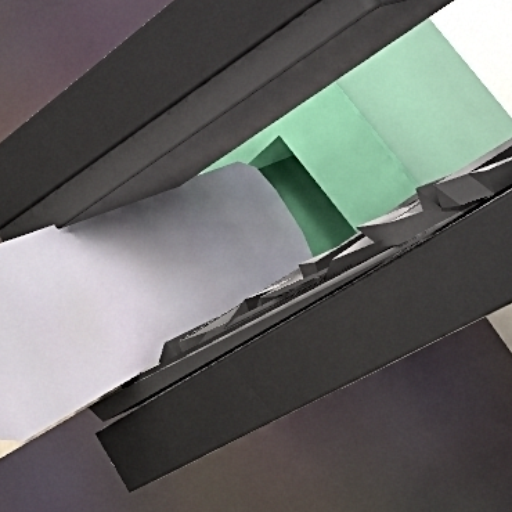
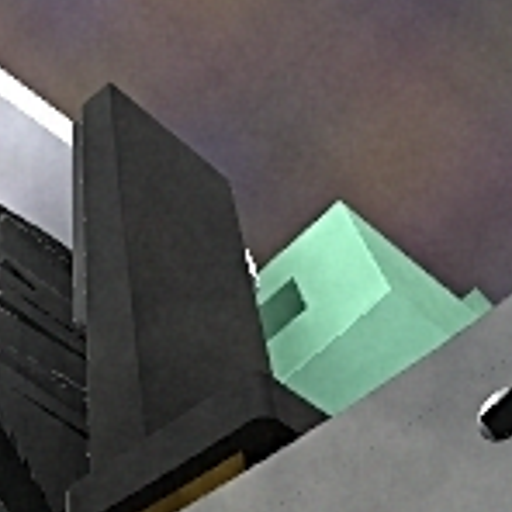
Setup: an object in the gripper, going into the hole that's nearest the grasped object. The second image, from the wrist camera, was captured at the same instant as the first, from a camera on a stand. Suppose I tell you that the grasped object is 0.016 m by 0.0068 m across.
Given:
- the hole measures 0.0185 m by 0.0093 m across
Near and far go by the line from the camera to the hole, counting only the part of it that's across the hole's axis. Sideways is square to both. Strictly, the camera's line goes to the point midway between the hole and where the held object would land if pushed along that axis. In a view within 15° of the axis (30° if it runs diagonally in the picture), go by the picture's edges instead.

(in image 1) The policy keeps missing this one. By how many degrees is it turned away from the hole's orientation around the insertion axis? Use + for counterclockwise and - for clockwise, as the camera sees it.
-7°

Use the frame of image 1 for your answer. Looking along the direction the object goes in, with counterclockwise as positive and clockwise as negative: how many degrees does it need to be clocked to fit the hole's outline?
7°

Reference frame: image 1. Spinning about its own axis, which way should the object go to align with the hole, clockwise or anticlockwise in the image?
It should go anticlockwise.

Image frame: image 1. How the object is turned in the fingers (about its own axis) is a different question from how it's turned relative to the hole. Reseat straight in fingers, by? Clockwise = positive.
+2°

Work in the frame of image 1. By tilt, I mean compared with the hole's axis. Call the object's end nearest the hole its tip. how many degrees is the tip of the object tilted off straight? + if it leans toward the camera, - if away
-3°
